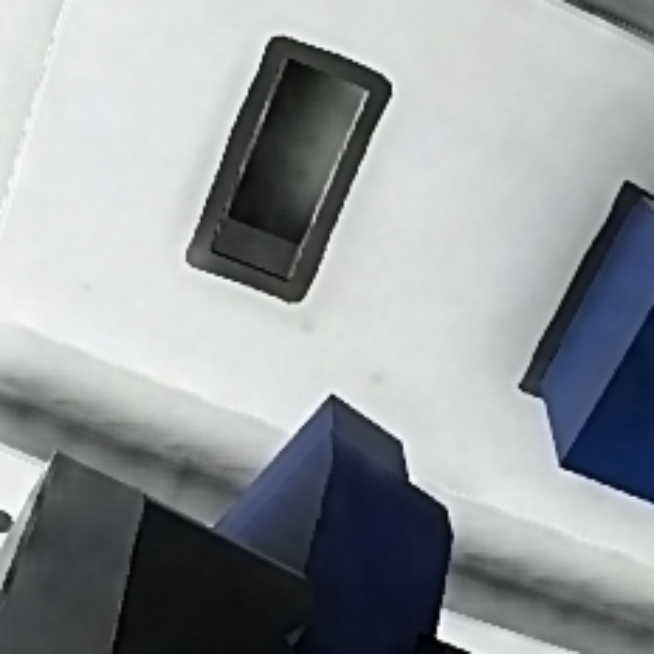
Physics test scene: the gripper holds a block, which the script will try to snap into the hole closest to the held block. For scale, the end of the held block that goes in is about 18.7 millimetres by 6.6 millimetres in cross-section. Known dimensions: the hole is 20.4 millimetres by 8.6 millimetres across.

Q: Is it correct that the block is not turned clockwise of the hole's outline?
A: No
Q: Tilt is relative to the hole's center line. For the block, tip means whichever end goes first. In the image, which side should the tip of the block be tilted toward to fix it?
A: Right
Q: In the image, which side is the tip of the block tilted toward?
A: Left
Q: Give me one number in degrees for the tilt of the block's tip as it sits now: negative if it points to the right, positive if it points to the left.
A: +6°
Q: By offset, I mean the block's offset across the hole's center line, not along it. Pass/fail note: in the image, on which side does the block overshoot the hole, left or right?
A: Right
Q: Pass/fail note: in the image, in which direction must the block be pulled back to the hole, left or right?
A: Left
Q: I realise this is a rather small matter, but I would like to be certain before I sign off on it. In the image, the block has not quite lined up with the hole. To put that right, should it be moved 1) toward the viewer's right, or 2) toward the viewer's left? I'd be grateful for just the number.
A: 2
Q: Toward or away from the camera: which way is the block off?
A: Away from the camera
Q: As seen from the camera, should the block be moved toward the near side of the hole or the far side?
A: near
